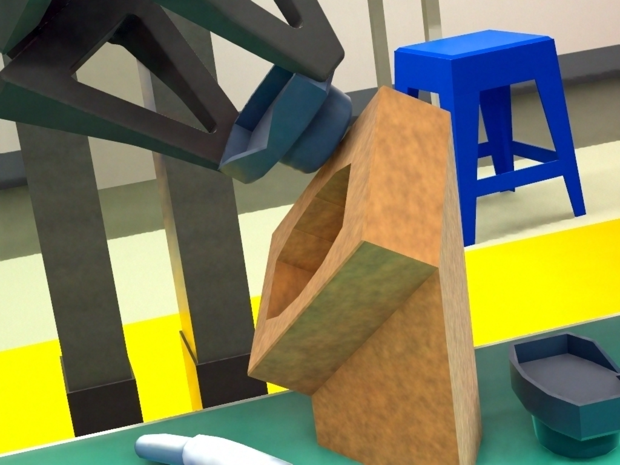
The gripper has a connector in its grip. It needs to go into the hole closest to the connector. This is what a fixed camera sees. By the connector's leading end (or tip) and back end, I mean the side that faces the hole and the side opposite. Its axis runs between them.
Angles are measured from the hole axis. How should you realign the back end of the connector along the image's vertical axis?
Tilt it down
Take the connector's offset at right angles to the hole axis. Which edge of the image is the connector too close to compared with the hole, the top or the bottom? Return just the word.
top
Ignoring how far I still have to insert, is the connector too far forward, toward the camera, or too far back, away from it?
It's too far back.
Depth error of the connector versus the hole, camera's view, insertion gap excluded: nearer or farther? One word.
farther
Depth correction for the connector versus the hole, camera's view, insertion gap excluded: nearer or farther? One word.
nearer
